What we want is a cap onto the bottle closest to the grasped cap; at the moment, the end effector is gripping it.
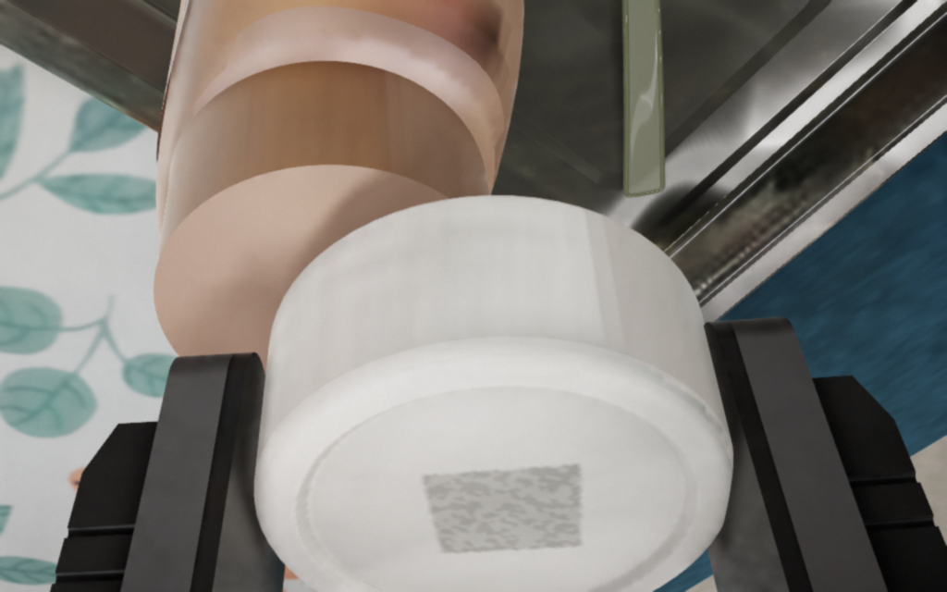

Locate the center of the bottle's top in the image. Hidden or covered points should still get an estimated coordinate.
(333, 305)
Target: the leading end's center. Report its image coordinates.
(487, 360)
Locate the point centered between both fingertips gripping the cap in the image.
(487, 445)
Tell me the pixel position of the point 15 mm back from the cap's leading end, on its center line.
(495, 489)
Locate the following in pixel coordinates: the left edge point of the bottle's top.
(155, 318)
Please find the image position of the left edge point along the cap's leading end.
(271, 368)
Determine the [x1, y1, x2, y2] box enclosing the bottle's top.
[152, 166, 504, 417]
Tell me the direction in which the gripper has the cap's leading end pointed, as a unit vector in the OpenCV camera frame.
[-0.04, -0.70, 0.72]
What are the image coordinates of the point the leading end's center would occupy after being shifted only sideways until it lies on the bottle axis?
(334, 397)
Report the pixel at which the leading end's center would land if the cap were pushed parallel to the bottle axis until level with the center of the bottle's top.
(474, 269)
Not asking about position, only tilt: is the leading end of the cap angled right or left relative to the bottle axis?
right
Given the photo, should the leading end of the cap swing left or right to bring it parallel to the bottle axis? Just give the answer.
left
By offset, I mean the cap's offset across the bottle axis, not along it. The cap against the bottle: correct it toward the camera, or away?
away
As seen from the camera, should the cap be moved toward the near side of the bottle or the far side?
far
